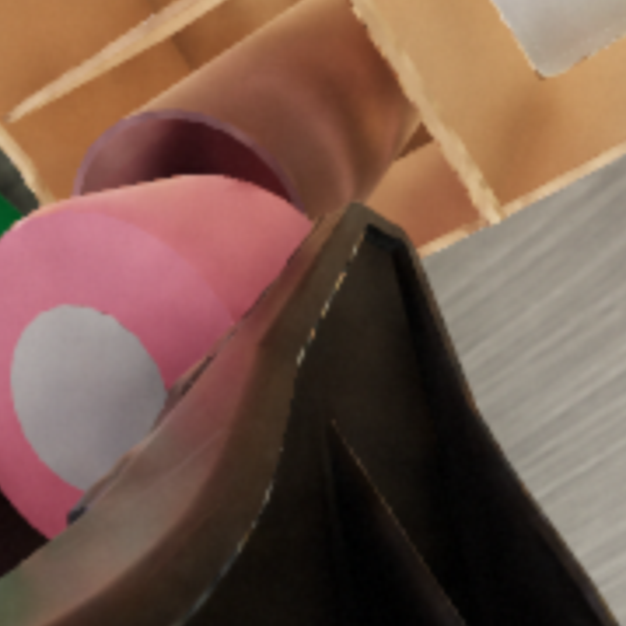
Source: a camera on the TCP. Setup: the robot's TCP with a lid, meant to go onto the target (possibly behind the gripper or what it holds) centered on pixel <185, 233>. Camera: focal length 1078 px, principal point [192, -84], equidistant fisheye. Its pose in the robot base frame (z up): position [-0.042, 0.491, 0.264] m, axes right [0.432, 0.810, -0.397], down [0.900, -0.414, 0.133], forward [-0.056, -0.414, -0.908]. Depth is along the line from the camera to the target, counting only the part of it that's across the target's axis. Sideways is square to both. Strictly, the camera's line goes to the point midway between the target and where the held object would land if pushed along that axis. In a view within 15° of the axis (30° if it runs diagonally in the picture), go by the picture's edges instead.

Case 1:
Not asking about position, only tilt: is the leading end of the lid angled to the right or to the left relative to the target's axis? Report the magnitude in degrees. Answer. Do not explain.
right, 15.5°
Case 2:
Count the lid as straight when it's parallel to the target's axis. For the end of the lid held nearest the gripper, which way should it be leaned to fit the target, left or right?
right
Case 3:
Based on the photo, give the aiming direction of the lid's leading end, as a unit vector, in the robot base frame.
[0.26, 0.07, -0.96]
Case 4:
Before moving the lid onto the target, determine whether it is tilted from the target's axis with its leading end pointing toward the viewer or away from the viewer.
away
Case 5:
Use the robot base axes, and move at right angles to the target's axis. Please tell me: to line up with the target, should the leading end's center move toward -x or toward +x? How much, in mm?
-x, 7.2 mm
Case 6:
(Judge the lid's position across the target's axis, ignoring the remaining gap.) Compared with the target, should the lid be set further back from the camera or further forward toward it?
Further back
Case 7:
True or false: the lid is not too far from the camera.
True
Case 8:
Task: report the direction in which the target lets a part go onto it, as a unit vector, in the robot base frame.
[0.00, 0.00, -1.00]
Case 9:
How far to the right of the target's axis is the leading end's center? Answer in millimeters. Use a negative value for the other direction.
+13.6
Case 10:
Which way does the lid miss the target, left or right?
right
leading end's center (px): [212, 347]
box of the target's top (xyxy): [70, 109, 312, 347]
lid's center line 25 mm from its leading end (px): [86, 402]
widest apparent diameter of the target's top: 261 px
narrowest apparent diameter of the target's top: 217 px
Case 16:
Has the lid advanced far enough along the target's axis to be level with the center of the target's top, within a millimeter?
no
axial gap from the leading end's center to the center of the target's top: 32.8 mm
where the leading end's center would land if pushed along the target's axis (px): [295, 243]
